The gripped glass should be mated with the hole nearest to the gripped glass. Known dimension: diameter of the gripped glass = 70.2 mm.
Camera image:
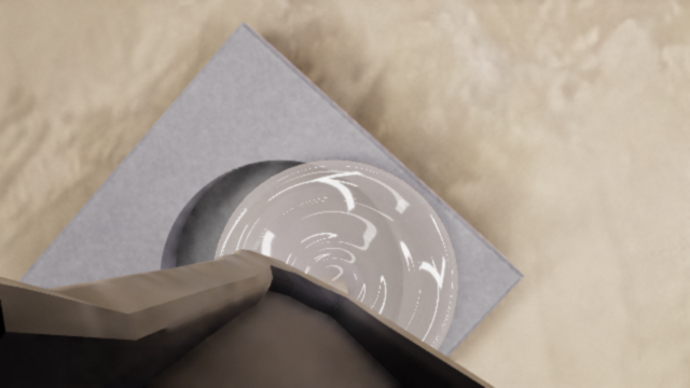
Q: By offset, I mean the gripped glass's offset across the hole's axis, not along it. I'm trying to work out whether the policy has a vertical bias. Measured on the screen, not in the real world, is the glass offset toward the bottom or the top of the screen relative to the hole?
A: Top

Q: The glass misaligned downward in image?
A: No

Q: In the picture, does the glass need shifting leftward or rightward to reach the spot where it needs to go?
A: It needs shifting leftward.
